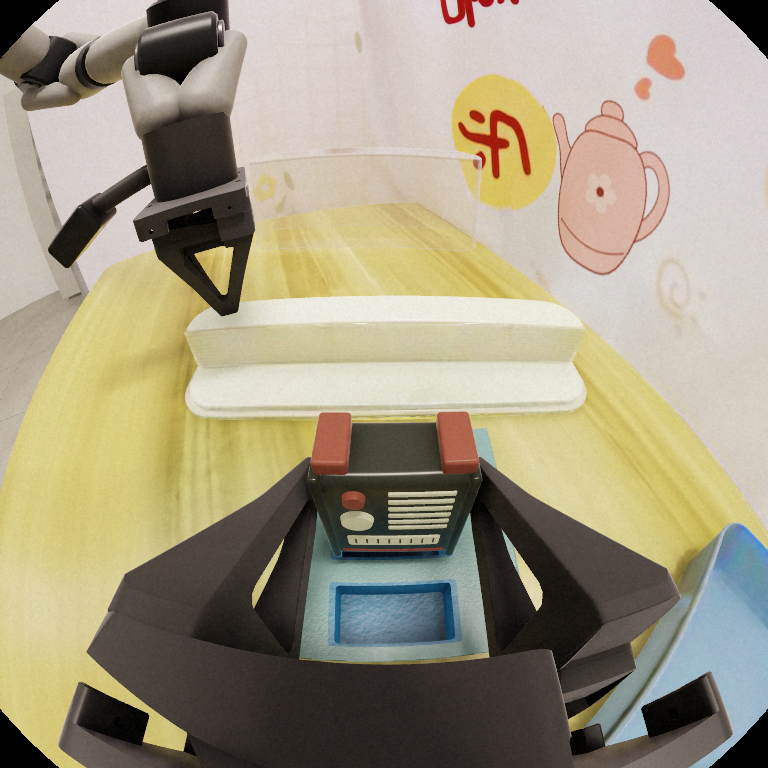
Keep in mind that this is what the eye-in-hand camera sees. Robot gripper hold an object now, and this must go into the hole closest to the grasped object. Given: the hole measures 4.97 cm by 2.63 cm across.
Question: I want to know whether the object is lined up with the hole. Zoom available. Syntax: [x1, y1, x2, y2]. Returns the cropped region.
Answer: [270, 400, 530, 660]
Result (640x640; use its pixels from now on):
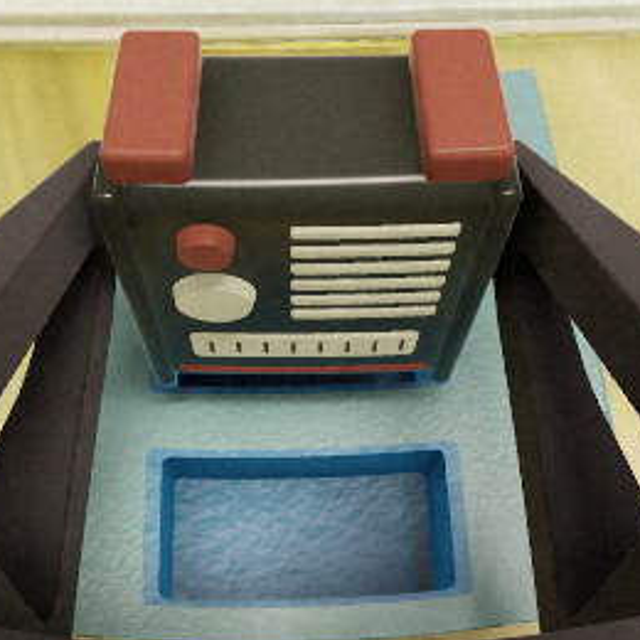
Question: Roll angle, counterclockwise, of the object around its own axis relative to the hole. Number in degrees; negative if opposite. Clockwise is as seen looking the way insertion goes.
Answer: -1
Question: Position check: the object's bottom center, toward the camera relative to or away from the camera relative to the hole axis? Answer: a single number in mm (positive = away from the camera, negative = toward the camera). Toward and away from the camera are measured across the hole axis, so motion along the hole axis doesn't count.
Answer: -5.3
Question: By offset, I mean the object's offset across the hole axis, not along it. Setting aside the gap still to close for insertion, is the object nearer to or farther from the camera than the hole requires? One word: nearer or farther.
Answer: nearer
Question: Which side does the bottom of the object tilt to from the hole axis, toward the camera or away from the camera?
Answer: Toward
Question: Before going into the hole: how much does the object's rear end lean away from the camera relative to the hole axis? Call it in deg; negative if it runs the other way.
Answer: 4
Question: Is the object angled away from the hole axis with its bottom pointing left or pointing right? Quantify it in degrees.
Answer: Right, 1°
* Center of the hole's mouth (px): (299,320)
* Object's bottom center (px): (302,324)
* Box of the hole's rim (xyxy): [164, 254, 436, 385]
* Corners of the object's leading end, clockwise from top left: (169,262), (433,260), (447,384), (158,387)
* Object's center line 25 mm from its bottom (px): (304,255)
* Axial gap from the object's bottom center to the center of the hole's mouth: 12.1 mm
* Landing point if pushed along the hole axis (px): (300,347)
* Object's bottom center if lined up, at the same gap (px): (300,296)
